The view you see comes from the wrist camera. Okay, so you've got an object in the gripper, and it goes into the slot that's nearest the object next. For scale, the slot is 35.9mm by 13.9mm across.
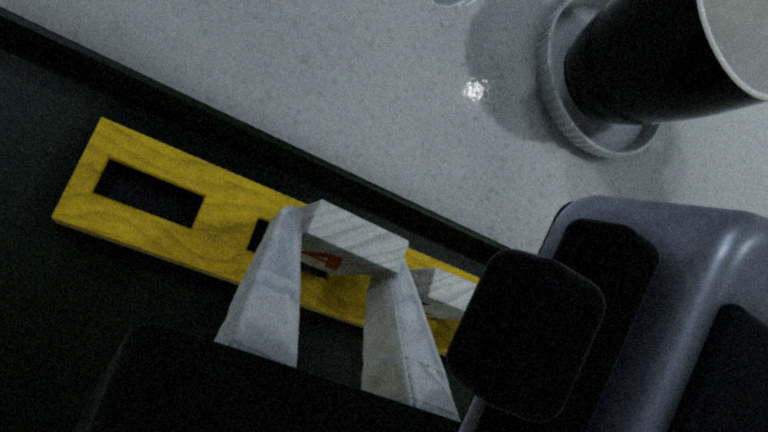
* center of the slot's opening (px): (293, 249)
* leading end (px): (303, 247)
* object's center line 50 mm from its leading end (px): (353, 238)
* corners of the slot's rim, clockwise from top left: (258, 216), (337, 248), (326, 280), (245, 250)
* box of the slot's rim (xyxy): [245, 216, 337, 280]
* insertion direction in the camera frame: [-0.45, 0.12, 0.88]
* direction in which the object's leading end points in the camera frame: [-0.46, 0.11, 0.88]
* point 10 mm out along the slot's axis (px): (301, 247)
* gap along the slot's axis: 0.4 cm
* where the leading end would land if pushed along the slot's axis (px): (300, 247)
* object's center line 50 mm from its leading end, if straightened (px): (352, 236)

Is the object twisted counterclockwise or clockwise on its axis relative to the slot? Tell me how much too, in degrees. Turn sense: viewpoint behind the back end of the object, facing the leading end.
clockwise, 1.9°

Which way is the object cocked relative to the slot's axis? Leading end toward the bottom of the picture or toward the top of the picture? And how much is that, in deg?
up, 0.9°

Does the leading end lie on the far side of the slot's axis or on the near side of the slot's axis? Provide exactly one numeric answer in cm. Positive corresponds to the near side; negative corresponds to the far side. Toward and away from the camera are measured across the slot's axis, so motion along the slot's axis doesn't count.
-0.3

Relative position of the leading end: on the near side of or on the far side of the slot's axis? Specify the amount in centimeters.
far side, 0.3 cm
